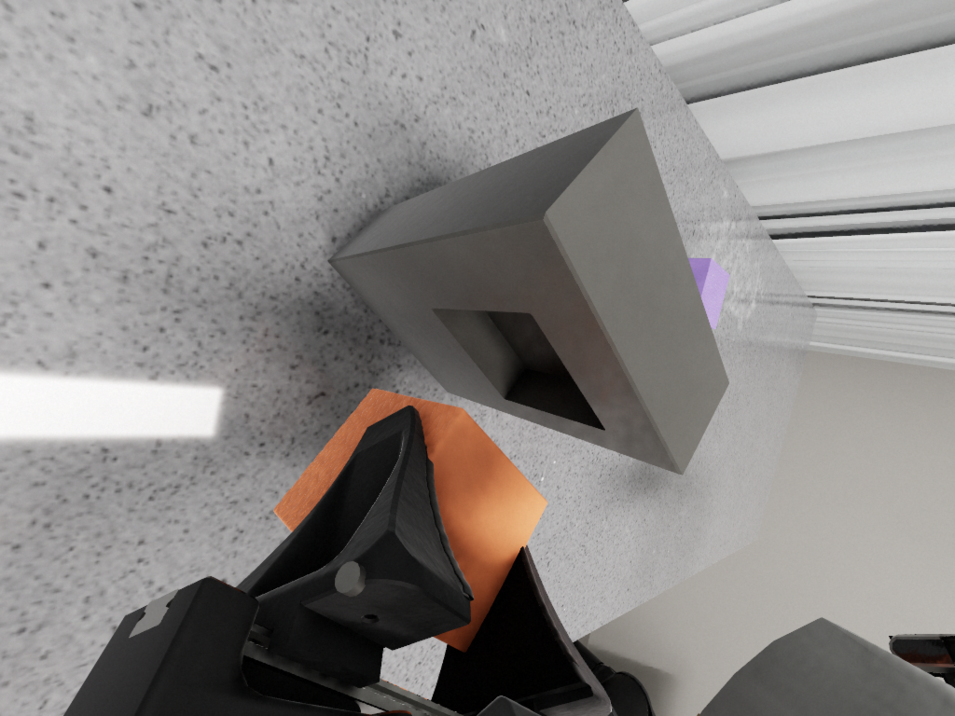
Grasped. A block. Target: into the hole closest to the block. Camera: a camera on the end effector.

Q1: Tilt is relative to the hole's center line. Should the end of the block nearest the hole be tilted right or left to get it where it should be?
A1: right
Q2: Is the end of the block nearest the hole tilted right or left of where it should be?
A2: left
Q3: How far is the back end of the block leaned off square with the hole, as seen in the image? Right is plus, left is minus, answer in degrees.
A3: 4°
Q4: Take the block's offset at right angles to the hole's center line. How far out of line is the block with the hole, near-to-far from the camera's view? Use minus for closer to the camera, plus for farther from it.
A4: +9 mm
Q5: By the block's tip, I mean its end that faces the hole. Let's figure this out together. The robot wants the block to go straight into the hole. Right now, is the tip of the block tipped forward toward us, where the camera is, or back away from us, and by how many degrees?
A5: Back away from us, 5 degrees.
